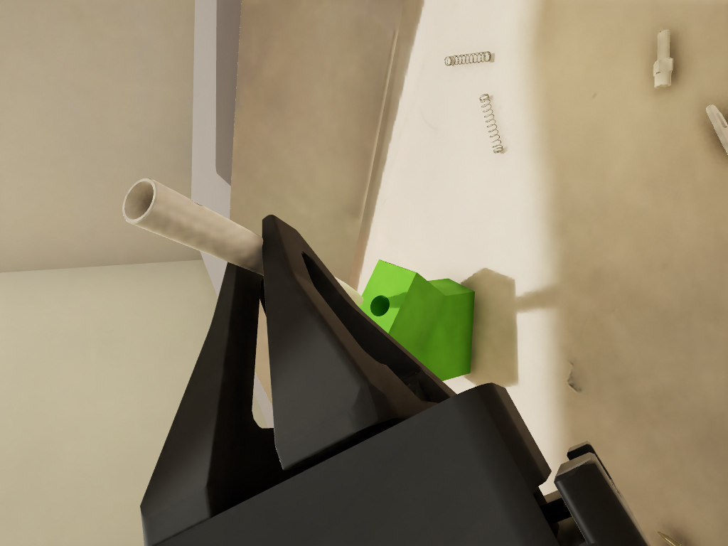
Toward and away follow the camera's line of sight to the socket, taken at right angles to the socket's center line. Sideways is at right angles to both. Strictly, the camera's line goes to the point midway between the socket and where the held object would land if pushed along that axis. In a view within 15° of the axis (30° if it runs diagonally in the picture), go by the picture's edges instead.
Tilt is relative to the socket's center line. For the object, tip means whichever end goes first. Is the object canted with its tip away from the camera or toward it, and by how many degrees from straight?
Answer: Tip away from the camera, 8°
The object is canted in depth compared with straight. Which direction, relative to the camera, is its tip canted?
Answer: Away from the camera
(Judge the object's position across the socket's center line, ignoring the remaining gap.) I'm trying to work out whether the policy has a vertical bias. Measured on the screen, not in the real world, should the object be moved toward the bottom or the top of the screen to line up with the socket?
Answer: Top
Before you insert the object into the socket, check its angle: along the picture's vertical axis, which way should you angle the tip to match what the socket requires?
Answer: Down
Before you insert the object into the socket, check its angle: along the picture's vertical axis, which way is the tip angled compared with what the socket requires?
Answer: Up
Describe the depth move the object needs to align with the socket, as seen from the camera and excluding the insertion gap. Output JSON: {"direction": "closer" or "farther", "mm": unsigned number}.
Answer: {"direction": "closer", "mm": 3.9}
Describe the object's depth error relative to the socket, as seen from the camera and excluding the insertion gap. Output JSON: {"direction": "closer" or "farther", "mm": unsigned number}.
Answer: {"direction": "farther", "mm": 3.9}
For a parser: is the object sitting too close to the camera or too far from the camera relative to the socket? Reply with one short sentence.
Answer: It is too far from the camera.
